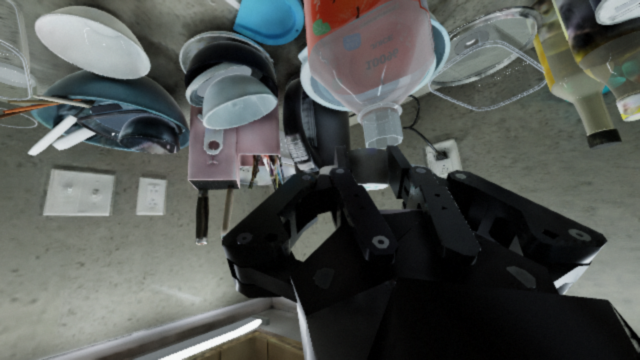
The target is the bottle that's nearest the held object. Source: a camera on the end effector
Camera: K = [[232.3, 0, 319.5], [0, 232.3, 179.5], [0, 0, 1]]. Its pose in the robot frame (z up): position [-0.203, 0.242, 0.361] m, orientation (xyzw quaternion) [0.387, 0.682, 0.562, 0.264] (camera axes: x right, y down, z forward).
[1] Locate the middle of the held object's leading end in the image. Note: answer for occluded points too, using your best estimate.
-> [364, 154]
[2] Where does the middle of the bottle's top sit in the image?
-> [383, 143]
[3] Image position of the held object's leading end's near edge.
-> [362, 147]
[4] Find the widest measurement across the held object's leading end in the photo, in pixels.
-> 46
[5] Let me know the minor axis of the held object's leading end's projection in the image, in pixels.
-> 13
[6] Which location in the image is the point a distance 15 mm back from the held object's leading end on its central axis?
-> [365, 175]
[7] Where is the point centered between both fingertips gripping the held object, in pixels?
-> [364, 158]
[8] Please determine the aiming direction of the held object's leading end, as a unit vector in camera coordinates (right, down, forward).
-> [0.00, -0.98, 0.20]
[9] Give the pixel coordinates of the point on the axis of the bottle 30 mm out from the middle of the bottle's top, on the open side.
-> [389, 183]
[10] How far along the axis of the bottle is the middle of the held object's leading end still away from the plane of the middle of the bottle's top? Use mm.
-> 7 mm
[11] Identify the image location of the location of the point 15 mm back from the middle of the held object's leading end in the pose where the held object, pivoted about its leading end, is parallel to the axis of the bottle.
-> [366, 175]
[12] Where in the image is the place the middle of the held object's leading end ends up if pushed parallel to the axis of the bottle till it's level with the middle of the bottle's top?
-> [363, 145]
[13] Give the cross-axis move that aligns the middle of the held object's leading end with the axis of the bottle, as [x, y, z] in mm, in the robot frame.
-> [-10.4, 10.4, 0.0]
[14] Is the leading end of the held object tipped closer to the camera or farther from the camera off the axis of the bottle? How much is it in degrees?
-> 1 degree closer
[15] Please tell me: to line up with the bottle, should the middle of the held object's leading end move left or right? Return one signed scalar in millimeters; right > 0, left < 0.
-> 15
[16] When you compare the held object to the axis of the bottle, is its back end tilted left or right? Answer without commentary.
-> Left
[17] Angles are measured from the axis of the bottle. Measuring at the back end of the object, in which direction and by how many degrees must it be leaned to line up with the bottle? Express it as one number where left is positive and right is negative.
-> -4°
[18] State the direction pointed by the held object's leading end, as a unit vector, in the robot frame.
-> [-0.07, 0.04, -1.00]
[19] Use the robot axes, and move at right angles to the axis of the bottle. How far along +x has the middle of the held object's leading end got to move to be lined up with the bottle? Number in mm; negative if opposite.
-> -10
